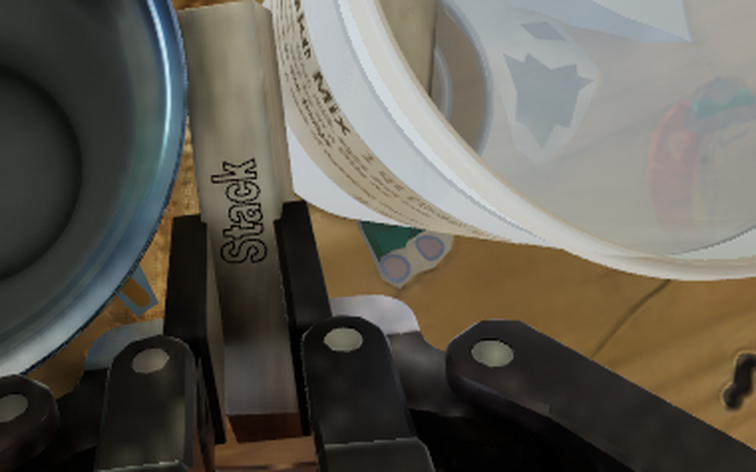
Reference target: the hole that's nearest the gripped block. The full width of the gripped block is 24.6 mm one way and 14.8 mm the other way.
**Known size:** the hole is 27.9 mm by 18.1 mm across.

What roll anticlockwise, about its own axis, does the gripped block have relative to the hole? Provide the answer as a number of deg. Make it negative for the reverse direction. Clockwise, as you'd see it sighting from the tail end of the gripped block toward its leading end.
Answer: -17
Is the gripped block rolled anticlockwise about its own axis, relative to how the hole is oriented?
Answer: No
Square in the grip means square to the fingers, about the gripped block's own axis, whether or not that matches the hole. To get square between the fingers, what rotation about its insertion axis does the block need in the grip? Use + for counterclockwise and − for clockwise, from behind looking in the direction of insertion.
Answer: 9°
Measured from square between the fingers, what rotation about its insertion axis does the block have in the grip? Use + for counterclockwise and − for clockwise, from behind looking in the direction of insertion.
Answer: -9°
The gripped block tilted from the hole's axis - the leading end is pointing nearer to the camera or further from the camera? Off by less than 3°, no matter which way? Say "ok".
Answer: Further
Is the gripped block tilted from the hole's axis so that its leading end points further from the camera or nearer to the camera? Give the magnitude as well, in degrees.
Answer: 11° further
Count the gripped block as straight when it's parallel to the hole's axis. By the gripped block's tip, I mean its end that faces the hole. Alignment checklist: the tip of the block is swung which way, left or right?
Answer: right
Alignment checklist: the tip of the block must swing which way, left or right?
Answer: left
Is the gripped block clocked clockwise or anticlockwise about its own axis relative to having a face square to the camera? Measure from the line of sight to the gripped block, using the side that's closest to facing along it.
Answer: Clockwise
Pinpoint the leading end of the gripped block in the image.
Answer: [273, 388]
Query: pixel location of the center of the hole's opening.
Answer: [276, 422]
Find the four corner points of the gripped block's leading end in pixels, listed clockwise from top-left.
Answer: [246, 368], [315, 364], [304, 413], [224, 416]
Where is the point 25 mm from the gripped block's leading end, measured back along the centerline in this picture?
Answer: [257, 264]
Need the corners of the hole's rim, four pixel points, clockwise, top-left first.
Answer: [225, 412], [308, 403], [337, 433], [238, 443]
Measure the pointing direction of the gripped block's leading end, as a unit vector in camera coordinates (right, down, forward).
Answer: [0.12, 0.99, 0.03]
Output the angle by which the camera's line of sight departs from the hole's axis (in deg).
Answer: 78
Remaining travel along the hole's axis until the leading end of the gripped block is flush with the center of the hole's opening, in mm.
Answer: 6.2 mm
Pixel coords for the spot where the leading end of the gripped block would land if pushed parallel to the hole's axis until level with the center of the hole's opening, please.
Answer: [276, 421]
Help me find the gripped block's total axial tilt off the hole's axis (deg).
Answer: 11
